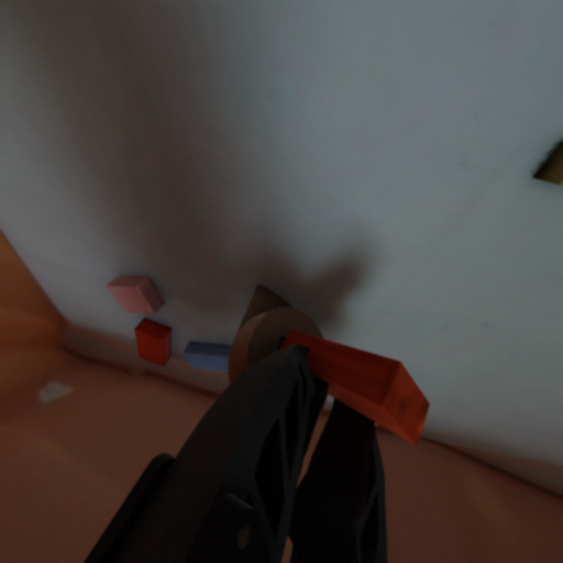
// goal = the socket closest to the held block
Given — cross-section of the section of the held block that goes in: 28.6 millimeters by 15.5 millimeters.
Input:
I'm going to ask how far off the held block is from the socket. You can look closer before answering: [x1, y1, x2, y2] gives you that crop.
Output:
[240, 240, 500, 500]
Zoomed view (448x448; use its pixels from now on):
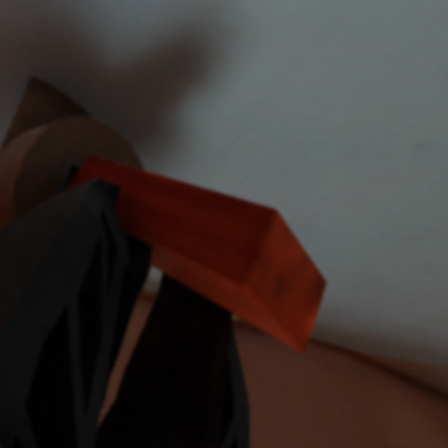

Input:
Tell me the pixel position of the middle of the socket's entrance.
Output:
x=96, y=209

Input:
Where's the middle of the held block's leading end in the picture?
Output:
x=100, y=199

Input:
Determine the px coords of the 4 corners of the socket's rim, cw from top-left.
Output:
x=71, y=163, x=130, y=205, x=121, y=255, x=55, y=214

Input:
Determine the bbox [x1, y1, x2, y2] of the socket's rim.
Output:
[55, 163, 130, 255]

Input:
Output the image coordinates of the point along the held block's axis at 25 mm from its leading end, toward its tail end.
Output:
x=158, y=225

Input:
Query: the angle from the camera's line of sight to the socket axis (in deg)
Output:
45

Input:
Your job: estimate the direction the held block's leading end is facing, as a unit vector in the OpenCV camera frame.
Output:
[-0.54, 0.02, 0.84]

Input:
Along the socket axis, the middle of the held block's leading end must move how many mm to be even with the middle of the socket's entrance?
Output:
3.6 mm

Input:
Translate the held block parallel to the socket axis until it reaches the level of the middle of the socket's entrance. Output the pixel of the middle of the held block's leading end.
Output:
x=93, y=200

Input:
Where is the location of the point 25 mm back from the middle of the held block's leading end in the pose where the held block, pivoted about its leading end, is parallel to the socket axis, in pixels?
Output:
x=165, y=191

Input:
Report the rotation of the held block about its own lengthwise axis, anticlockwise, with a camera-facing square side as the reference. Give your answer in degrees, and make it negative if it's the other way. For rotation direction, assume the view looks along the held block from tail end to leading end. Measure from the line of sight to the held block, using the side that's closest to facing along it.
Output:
-17

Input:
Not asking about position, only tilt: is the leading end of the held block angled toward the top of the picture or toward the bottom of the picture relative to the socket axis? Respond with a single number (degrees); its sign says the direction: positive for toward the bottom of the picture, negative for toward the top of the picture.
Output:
-19

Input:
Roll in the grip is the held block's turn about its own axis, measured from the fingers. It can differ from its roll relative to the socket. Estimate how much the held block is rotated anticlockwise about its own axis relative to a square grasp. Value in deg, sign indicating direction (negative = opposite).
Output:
2

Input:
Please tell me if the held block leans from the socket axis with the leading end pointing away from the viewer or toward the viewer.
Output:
Away

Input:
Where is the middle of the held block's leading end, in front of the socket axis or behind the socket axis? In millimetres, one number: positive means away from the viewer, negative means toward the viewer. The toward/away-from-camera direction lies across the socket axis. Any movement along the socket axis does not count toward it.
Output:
-1.1

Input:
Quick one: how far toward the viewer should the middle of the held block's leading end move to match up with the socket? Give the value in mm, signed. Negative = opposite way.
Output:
-1.1

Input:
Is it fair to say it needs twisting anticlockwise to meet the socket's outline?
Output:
Yes
